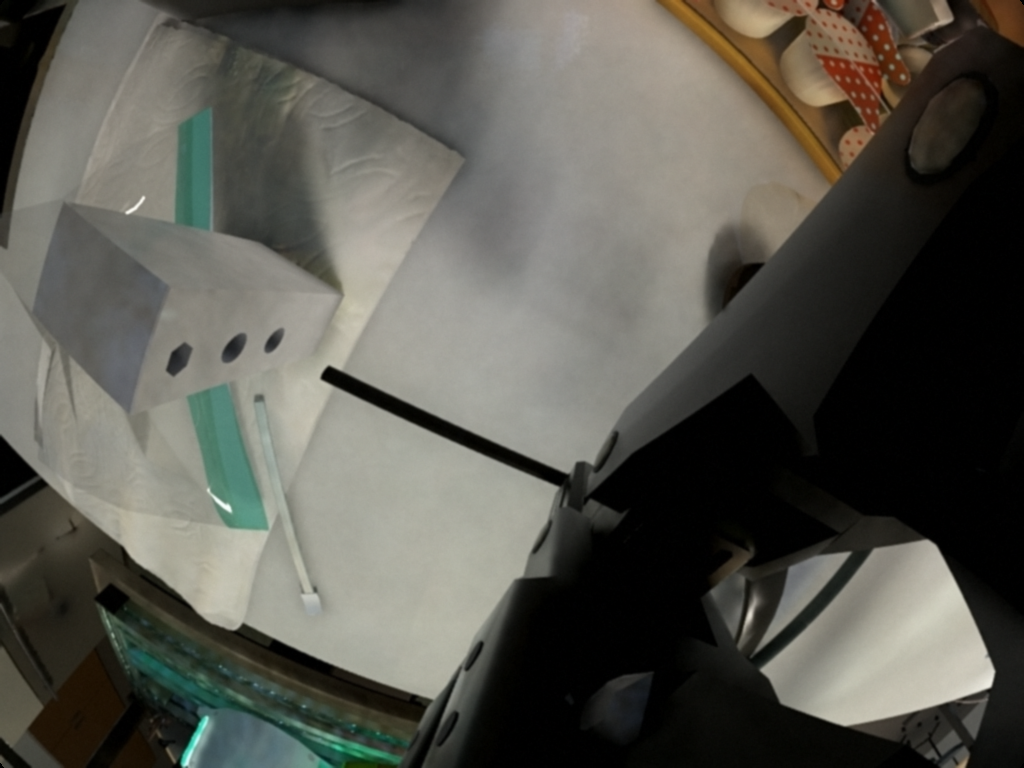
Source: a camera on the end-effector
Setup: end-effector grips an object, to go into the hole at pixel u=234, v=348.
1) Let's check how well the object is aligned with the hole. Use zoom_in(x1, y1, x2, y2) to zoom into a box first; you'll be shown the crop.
zoom_in(180, 200, 510, 530)
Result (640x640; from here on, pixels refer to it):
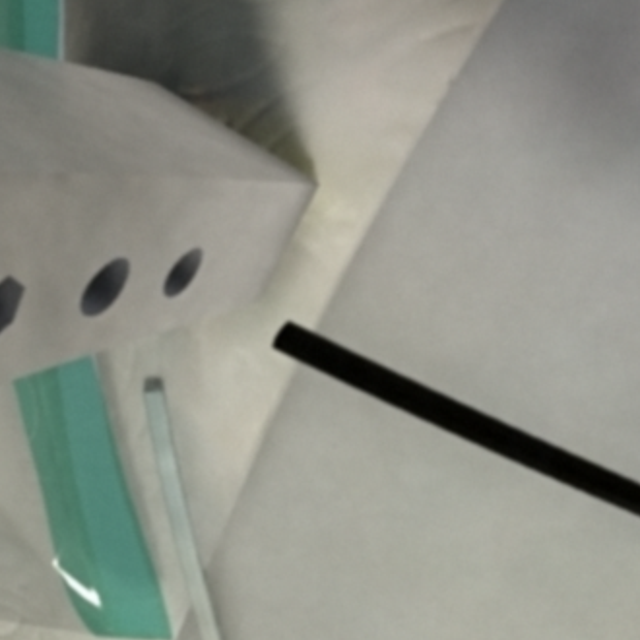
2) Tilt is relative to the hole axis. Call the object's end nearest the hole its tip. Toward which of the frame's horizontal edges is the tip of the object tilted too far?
Toward the bottom edge
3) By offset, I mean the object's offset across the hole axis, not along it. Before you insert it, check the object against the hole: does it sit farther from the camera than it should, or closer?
Farther
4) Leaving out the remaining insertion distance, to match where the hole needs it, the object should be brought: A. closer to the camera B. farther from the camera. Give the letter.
A
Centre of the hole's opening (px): (105, 287)
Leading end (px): (281, 334)
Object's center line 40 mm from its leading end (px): (589, 478)
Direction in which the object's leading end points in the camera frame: [-0.89, -0.42, -0.15]
